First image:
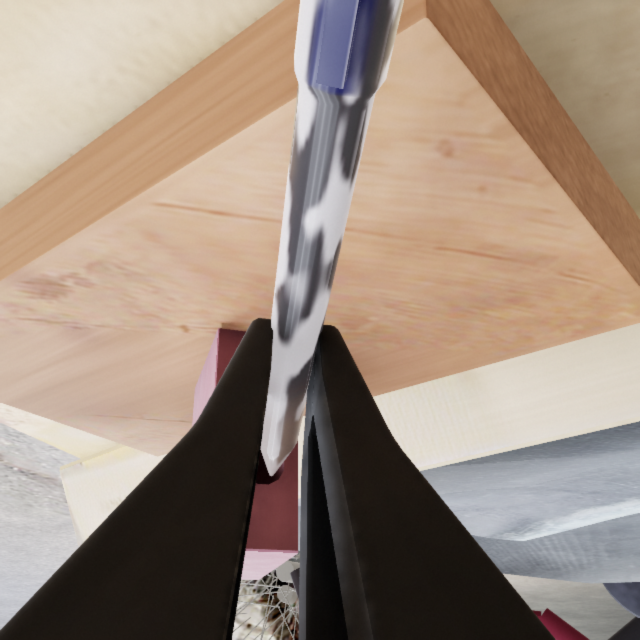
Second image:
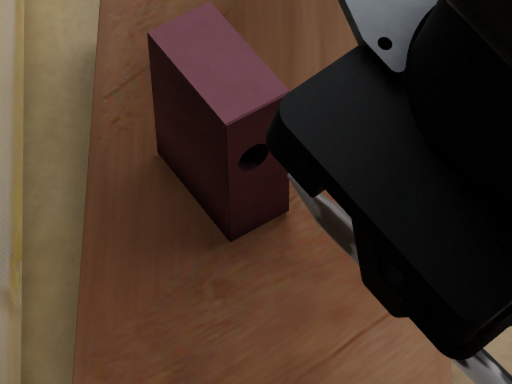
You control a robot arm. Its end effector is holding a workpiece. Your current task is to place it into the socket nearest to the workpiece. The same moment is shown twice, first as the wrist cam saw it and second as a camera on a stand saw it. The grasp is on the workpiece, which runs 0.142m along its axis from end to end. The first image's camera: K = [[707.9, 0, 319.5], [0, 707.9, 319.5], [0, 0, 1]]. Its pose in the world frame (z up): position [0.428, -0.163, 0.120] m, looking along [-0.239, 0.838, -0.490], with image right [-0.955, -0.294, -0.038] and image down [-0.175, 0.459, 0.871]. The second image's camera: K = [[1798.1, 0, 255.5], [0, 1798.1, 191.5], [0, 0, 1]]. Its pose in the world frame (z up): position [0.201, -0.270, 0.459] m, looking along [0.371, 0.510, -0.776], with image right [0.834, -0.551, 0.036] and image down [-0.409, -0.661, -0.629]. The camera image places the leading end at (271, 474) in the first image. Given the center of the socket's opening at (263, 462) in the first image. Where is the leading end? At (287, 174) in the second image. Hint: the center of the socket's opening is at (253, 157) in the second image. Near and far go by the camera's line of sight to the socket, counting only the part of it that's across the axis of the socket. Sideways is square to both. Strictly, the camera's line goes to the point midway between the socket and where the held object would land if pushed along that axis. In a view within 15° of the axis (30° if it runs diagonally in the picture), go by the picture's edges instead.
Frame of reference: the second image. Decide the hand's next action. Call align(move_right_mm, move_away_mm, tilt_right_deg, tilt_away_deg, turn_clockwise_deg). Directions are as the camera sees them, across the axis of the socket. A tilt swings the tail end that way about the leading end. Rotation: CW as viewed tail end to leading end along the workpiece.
align(-4.3, 5.9, -4, -13, 0)
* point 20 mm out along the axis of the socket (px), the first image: (284, 436)
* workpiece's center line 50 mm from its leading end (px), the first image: (295, 334)
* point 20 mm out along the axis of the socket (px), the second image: (292, 204)
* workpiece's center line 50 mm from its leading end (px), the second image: (413, 299)
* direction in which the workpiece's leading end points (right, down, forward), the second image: [-0.67, -0.68, 0.30]
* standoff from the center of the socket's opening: 15.1 mm
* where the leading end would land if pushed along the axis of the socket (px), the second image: (257, 139)
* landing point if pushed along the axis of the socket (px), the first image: (256, 491)
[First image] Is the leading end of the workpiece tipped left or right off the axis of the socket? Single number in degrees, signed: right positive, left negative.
9.4
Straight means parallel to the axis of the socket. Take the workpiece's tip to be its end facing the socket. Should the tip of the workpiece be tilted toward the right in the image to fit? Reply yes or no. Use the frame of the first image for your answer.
no
